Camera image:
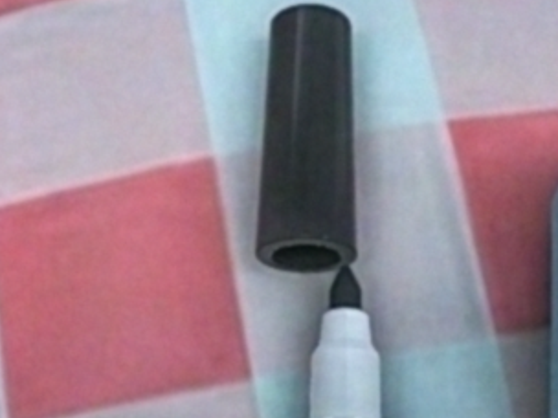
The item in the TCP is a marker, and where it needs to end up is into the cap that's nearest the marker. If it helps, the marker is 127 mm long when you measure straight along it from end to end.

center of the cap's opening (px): [306, 256]
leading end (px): [345, 265]
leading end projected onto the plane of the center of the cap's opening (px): [345, 257]
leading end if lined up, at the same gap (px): [306, 265]
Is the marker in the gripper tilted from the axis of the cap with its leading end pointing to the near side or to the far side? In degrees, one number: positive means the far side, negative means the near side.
0.8
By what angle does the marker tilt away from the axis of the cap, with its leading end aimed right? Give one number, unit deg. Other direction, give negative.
-0.5
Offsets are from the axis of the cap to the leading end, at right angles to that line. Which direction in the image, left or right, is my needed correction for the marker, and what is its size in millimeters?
Left, 6 mm
